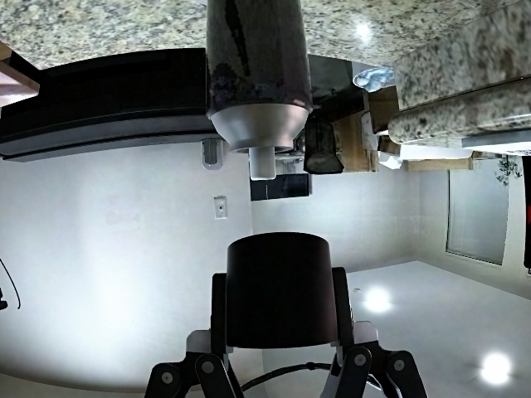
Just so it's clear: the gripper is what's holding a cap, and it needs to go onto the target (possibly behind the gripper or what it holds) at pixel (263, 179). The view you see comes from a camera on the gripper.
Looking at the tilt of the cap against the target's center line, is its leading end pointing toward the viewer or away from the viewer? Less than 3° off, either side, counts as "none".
Away
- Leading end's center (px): [278, 250]
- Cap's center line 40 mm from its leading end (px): [281, 330]
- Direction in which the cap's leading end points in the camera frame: [-0.02, -0.87, 0.49]
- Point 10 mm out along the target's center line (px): [264, 200]
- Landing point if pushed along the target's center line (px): [274, 179]
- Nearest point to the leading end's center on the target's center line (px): [267, 253]
